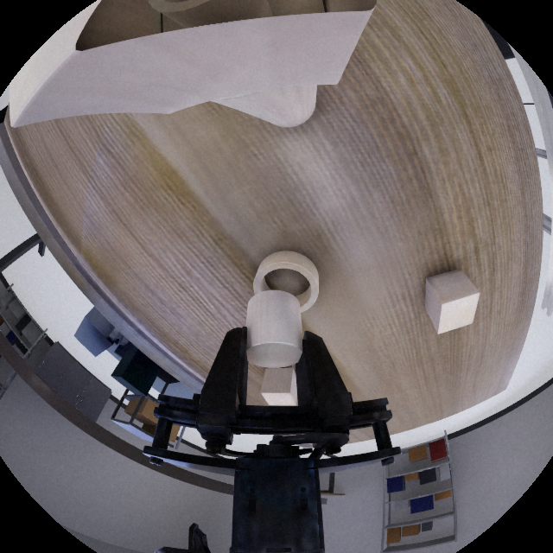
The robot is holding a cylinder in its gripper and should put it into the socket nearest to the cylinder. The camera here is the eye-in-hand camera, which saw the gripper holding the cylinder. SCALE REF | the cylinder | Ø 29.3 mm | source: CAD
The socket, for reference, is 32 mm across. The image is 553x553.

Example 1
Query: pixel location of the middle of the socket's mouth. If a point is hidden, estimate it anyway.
[285, 290]
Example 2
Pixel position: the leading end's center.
[273, 307]
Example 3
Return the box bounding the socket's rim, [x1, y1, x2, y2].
[260, 268, 311, 310]
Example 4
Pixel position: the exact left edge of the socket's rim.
[259, 285]
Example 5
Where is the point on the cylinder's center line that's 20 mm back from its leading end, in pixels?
[273, 338]
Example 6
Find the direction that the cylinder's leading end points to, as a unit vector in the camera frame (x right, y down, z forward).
[-0.01, -0.70, 0.72]
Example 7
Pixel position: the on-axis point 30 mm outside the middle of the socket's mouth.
[278, 325]
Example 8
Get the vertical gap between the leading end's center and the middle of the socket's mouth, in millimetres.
18.6
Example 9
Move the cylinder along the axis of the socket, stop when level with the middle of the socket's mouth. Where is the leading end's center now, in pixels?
[278, 287]
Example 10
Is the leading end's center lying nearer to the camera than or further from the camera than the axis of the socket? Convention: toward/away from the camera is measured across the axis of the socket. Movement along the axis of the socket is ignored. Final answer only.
Nearer
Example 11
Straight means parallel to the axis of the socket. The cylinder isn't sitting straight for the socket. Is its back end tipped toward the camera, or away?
Away
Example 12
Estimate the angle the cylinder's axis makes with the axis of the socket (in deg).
14
